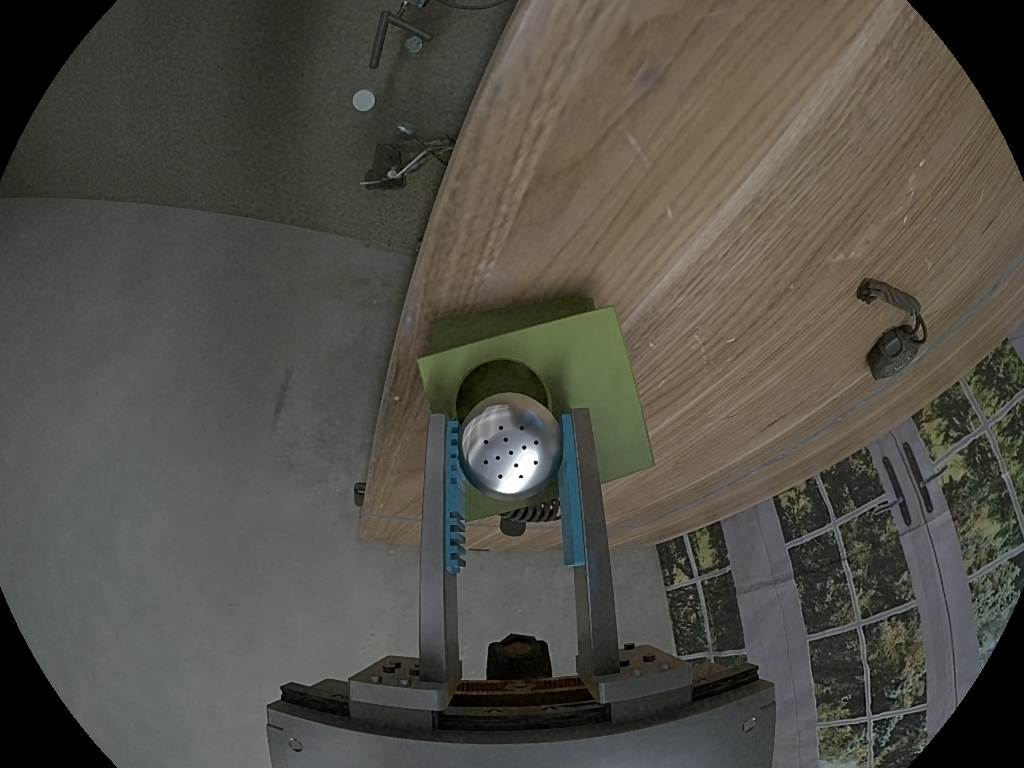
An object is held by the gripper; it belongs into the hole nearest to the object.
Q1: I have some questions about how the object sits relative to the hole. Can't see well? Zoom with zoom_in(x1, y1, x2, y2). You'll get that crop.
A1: zoom_in(380, 280, 660, 560)
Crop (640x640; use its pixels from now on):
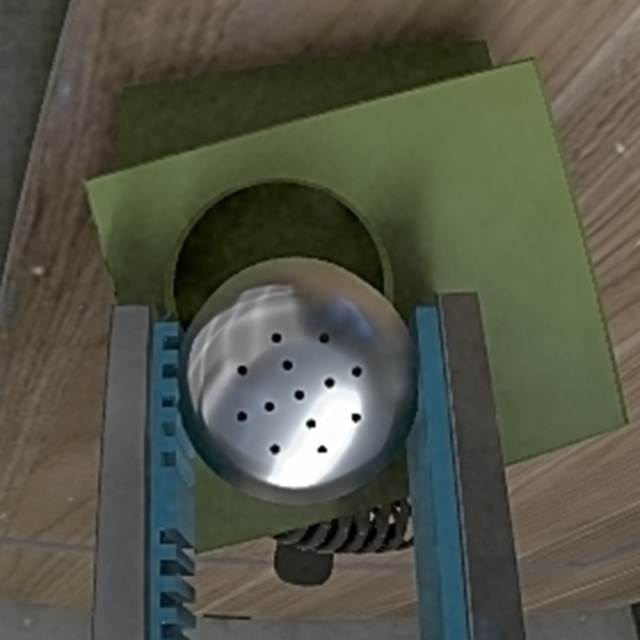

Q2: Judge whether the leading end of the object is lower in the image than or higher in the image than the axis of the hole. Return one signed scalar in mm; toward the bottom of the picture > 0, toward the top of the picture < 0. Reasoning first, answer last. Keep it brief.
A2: Leading end at (294, 366), hole at (279, 293)
Gap along the axis ≈ 11.4 mm
Pushed straight in, it lands at (293, 356)
Its miss has a component of 63.0 px toward the bottom of the picture
Scale that way ≈ 6.0 px/mm
Offset = 63.0 / 6.0 = 10.5 mm
So: 10.5

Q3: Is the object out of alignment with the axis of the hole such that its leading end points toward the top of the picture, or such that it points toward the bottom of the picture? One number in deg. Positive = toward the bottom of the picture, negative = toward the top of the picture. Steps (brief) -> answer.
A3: Leading end at (294, 366)
20 mm back along its center line: (299, 392)
If it were straight, that would be at (298, 390)
The difference has a component of 1.7 px toward the bottom of the picture
At about 7.52 px/mm, that's 1.7 / 7.52 = 0.2 mm
Its back end leans asin(0.2 / 20) = 1° that way, so its leading end points toward the top of the picture
So: -1

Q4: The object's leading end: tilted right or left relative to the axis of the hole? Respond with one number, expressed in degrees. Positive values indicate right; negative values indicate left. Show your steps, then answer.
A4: Leading end at (294, 366)
20 mm back along its center line: (299, 392)
If it were straight, that would be at (298, 390)
The difference has a component of 1.0 px right
At about 7.69 px/mm, that's 1.0 / 7.69 = 0.1 mm
Its back end leans asin(0.1 / 20) = 0° that way
So: 0
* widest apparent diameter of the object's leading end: 219 px
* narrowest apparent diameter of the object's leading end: 213 px
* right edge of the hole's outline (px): (394, 292)
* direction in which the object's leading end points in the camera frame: [-0.03, -0.02, 1.00]
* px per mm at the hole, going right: 6.1
